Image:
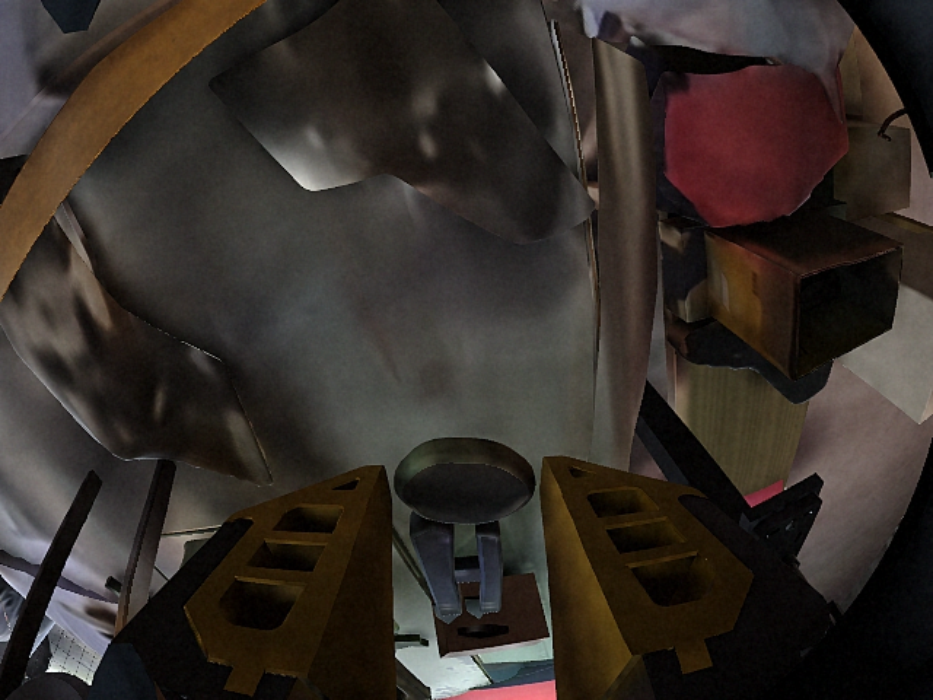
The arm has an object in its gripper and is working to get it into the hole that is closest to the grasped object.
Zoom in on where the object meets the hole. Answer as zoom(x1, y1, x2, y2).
zoom(340, 420, 620, 700)
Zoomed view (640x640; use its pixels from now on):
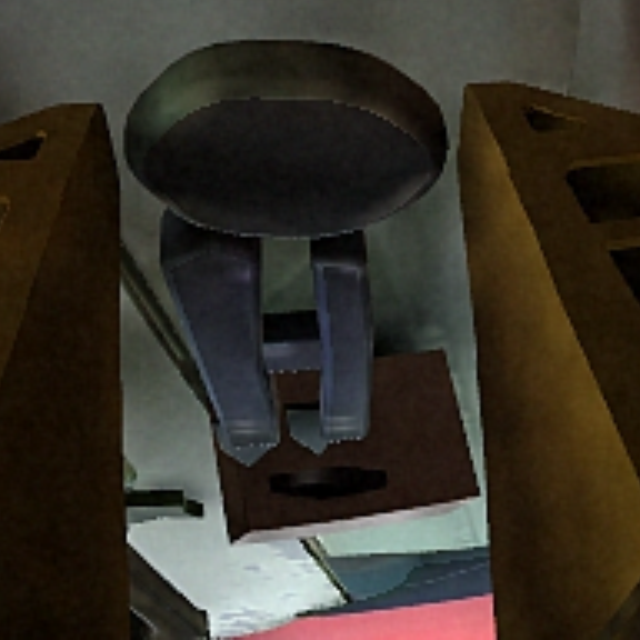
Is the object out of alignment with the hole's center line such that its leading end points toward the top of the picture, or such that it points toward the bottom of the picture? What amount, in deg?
1 degree down
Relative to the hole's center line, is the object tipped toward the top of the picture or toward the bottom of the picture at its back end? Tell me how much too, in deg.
1 degree up
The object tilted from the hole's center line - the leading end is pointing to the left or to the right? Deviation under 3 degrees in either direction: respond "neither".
right
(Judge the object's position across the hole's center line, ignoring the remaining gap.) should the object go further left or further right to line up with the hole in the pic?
further right
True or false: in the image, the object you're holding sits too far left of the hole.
True
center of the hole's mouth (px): [329, 482]
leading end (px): [283, 458]
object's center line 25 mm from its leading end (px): [277, 425]
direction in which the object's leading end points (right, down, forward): [0.04, 0.76, 0.64]
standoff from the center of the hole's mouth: 24 mm
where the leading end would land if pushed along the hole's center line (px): [259, 481]
